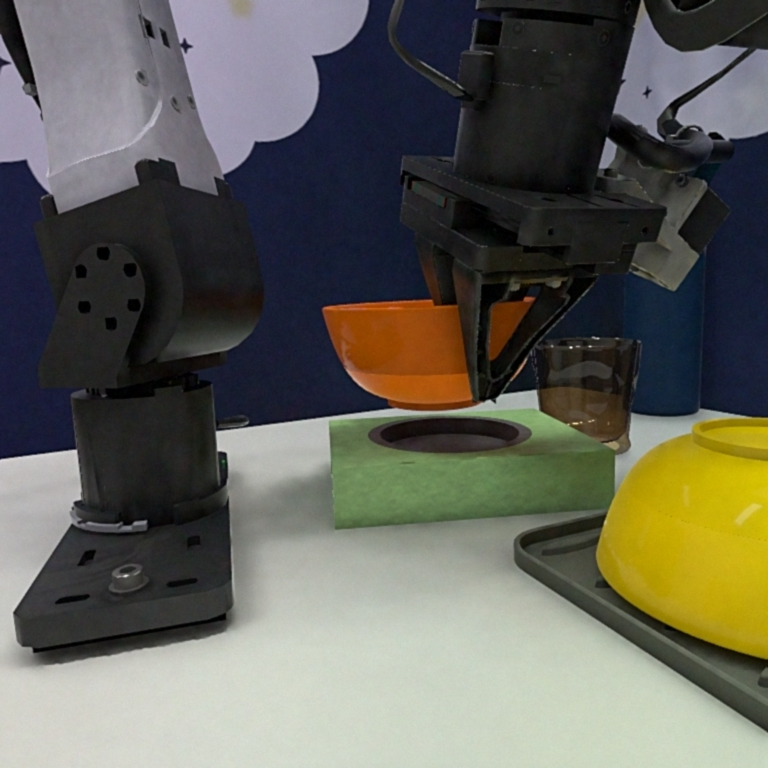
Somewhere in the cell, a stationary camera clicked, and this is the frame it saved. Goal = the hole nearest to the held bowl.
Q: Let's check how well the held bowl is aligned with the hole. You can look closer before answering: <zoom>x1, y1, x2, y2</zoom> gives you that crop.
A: <zoom>220, 210, 570, 560</zoom>
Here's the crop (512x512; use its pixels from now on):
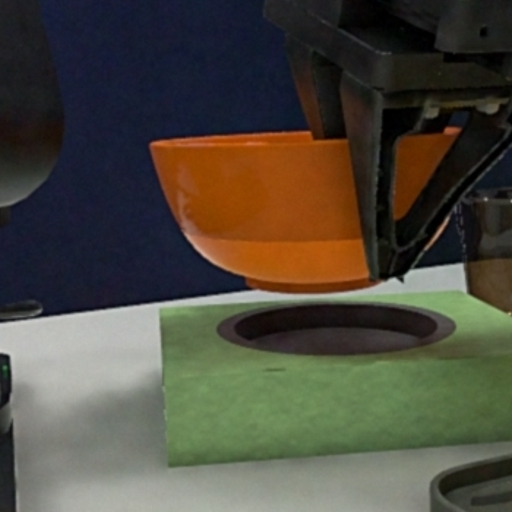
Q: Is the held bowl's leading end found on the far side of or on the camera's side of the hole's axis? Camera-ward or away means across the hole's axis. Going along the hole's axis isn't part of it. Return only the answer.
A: camera's side
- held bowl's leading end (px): [314, 280]
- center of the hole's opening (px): [334, 324]
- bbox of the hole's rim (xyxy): [234, 303, 437, 350]
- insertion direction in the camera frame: [0.04, 0.99, 0.15]
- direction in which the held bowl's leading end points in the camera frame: [0.04, 0.99, 0.16]
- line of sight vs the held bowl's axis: 78.9°
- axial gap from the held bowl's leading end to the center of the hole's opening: 23.2 mm
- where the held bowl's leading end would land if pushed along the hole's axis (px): [316, 339]
